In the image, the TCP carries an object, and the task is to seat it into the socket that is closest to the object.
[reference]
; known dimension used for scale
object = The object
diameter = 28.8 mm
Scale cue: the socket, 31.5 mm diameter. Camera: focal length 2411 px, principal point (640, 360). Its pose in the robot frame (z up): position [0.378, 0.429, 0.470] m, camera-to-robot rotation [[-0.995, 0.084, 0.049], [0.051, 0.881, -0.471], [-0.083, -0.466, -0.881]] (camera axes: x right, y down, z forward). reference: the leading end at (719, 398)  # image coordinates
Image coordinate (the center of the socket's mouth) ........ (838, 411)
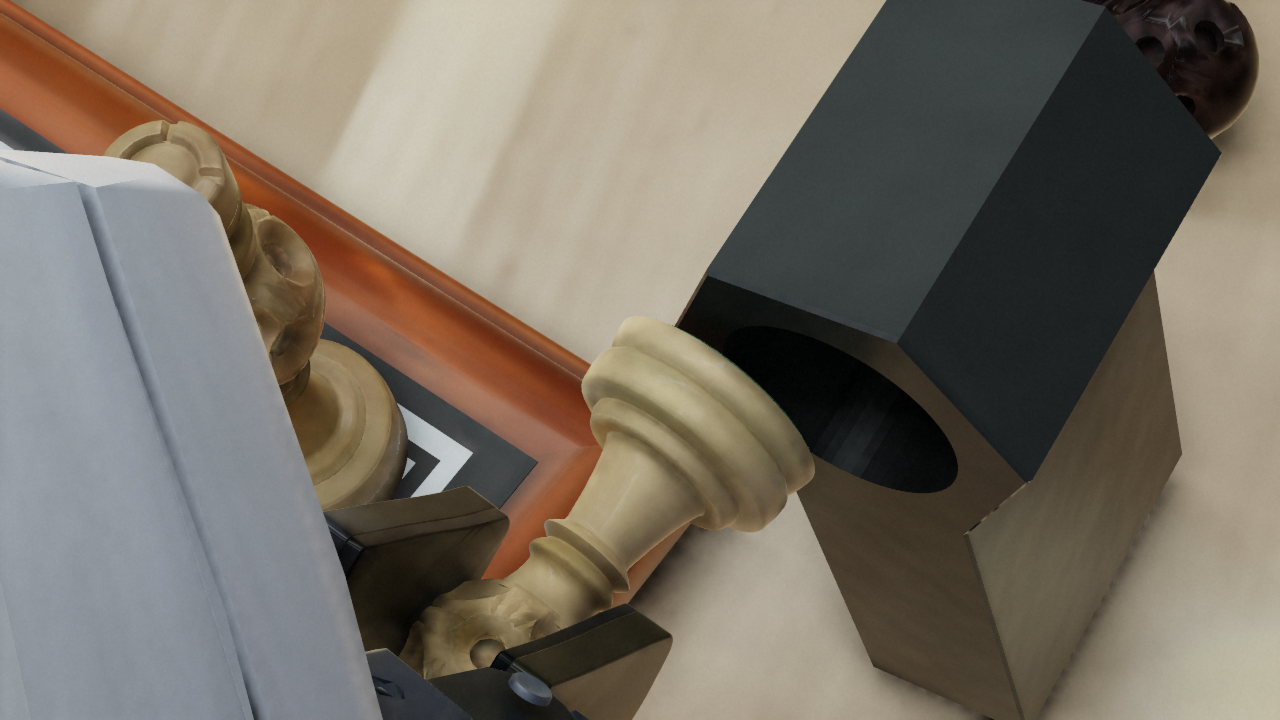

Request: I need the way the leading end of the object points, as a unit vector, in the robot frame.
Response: [-0.66, -0.75, 0.03]

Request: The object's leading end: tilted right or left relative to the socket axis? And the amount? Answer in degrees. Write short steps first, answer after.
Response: Leading end at (719, 398)
30 mm back along its center line: (558, 590)
If it were straight, that would be at (584, 605)
The difference has a component of 30.9 px left
At about 8.81 px/mm, that's 30.9 / 8.81 = 3.5 mm
Its tail end leans asin(3.5 / 30) = 7° that way, so its leading end points right
So: 7° right

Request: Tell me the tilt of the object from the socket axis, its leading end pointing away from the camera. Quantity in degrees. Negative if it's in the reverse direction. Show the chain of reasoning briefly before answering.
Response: If it were straight, the object would be seen about 69° from end-on
It's seen about 72° from end-on
Its tail end leans 72 - 69 = 3° away from the camera, so its leading end points towards the camera
So: -3

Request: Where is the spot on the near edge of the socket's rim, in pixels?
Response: (870, 366)

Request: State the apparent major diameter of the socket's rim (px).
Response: 268

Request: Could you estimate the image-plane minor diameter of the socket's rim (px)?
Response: 103

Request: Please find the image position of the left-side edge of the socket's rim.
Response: (725, 339)

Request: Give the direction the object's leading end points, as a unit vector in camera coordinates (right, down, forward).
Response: [0.62, -0.73, 0.29]

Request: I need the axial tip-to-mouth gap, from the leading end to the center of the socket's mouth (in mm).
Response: 6.1

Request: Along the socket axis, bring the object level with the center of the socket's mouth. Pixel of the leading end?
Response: (745, 358)

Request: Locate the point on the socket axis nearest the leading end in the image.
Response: (813, 452)
